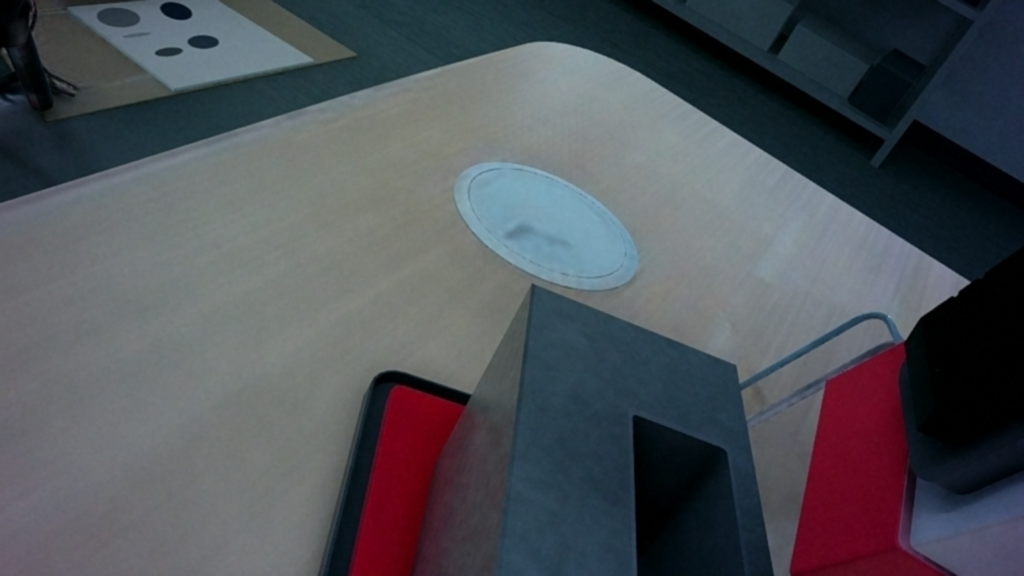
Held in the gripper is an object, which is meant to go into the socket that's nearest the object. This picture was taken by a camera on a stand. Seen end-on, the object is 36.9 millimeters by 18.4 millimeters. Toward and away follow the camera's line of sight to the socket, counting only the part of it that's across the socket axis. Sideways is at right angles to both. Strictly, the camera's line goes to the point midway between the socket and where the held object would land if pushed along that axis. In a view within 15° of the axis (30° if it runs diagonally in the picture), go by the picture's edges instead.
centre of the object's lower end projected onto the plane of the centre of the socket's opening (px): (798, 553)
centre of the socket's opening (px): (687, 511)
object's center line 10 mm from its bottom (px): (899, 481)
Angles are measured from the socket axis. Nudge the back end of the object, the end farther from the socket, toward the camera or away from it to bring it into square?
Away from it
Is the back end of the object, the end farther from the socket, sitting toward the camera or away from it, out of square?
Toward the camera
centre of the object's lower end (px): (853, 497)
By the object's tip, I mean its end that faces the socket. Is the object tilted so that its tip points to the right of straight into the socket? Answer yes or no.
no
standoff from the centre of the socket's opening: 16 mm
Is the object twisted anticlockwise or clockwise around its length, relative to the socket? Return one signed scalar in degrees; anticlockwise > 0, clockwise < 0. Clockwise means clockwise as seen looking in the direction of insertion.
-7
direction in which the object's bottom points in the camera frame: [-0.40, 0.43, 0.81]
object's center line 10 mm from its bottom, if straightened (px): (891, 458)
